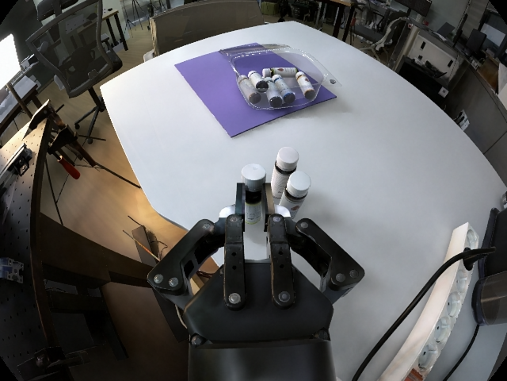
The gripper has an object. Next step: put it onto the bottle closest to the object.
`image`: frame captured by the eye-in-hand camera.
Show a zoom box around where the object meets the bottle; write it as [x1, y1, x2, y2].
[200, 120, 300, 220]
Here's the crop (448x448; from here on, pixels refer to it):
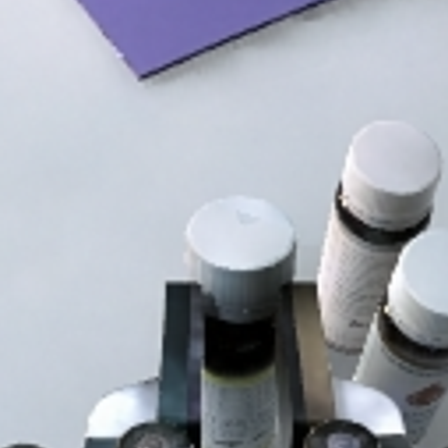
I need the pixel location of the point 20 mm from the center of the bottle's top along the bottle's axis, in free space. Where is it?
(239, 252)
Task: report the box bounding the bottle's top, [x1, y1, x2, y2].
[198, 271, 275, 340]
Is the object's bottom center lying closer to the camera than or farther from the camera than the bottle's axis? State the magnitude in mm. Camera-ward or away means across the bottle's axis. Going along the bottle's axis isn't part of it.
0 mm
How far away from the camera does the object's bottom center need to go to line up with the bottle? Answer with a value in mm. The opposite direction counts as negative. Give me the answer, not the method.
0
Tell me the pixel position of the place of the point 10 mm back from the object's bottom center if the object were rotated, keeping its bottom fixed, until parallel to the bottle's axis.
(240, 256)
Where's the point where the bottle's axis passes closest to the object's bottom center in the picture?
(238, 284)
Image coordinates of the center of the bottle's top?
(237, 304)
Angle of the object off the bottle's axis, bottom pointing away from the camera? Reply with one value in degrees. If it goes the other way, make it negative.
-15
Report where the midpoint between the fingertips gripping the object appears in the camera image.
(240, 319)
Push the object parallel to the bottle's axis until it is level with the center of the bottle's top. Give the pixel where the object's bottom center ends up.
(238, 303)
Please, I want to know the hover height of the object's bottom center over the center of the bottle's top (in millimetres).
8 mm
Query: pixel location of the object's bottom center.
(239, 283)
